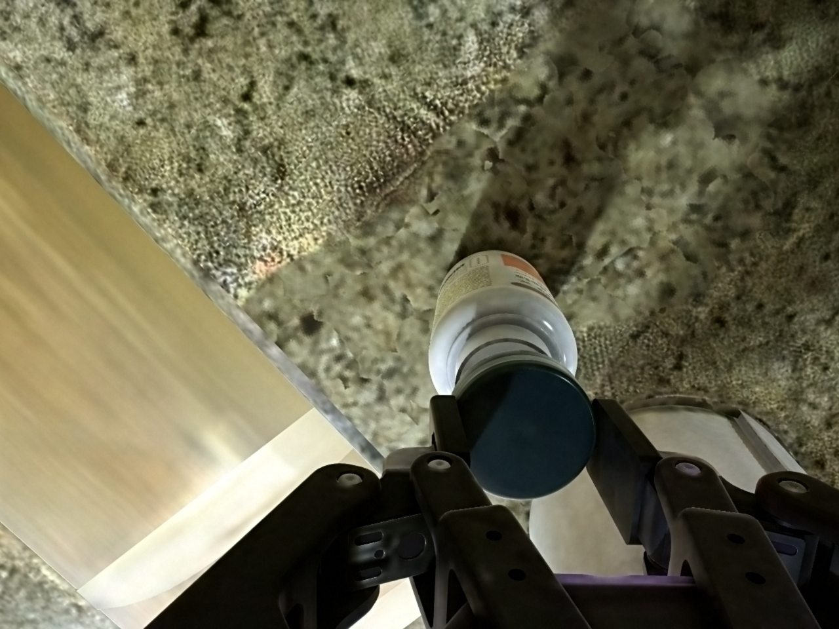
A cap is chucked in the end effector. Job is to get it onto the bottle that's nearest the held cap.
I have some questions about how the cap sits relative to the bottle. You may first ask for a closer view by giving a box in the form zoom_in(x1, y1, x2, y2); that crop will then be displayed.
zoom_in(390, 280, 630, 520)
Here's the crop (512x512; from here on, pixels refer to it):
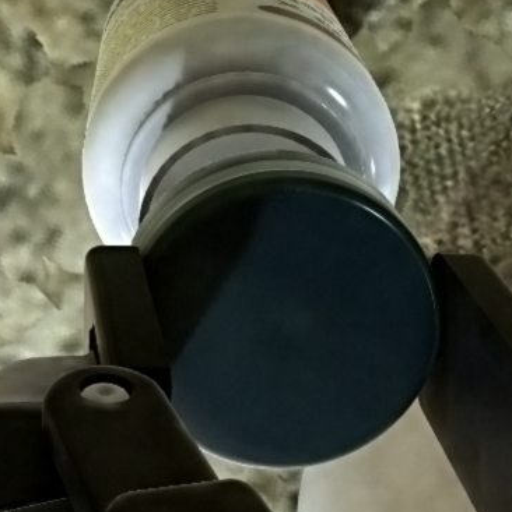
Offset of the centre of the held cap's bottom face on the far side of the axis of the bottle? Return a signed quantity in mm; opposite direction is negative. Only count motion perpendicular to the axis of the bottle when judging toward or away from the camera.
5.3
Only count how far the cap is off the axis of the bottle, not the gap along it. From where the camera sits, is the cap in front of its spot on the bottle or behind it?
behind
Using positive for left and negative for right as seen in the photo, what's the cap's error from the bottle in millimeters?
-1.1 mm
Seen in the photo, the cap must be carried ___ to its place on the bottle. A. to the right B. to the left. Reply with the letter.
B
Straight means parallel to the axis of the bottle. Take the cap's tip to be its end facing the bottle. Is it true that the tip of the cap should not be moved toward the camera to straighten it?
No
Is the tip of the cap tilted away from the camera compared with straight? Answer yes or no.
yes
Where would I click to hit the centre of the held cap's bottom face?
(269, 289)
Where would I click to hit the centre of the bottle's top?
(250, 230)
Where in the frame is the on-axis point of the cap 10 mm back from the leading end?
(280, 320)
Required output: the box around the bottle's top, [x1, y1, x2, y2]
[137, 123, 363, 331]
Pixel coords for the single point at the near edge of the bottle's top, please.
(230, 125)
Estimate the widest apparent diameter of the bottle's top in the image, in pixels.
226 px
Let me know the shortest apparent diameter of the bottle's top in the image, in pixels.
206 px
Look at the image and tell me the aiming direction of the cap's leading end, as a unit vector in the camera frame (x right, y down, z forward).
[0.01, -0.23, 0.97]
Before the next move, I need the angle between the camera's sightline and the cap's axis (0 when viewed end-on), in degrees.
24°
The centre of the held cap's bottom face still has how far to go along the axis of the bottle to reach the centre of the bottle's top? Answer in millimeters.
8.9 mm
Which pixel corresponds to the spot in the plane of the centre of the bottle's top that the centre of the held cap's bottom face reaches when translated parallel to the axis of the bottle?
(263, 262)
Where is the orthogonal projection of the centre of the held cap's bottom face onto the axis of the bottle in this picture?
(254, 255)
